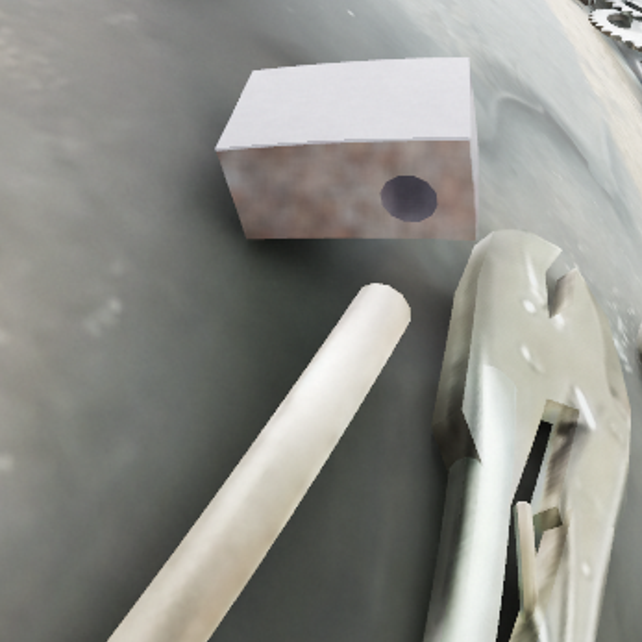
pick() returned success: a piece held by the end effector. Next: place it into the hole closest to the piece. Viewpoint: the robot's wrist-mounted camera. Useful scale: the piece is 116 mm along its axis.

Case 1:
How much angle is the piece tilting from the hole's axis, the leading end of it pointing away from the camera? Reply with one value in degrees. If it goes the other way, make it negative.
4

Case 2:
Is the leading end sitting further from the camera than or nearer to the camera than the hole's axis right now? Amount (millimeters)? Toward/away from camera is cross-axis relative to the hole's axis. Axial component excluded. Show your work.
Leading end at (386,303), hole at (408,199)
Gap along the axis ≈ 25.6 mm
Pushed straight in, it lands at (400,214)
Its miss has a component of 16.5 px further from the camera
Scale that way ≈ 4.07 px/mm
Offset = 16.5 / 4.07 = 4.1 mm
Answer: 4.1 mm further

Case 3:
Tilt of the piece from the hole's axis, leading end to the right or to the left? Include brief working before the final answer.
Leading end at (386,303)
50 mm back along its center line: (242,521)
If it were straight, that would be at (330,566)
The difference has a component of 94.9 px to the left
At about 7.43 px/mm, that's 94.9 / 7.43 = 12.8 mm
Its rear end leans asin(12.8 / 50) = 15° that way, so its leading end points to the right
Answer: right

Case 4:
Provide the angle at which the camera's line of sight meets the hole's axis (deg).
36

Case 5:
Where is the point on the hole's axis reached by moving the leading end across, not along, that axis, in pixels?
(396,288)
